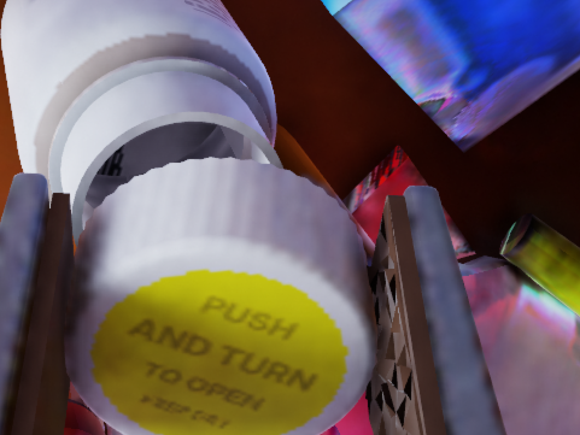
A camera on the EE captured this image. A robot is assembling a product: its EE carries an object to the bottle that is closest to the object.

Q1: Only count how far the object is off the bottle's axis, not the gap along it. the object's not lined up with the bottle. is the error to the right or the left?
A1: to the right
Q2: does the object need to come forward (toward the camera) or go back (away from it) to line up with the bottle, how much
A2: forward, 0.9 mm
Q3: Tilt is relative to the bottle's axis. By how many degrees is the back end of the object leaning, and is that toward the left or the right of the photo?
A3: 16.5°, toward the left.
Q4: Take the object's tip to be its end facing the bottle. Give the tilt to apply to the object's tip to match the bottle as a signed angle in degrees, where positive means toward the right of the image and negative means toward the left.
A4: -16.5°
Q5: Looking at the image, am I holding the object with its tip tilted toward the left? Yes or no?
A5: No
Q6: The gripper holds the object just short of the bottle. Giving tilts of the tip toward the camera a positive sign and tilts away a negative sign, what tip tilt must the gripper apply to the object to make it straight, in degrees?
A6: -3.2°
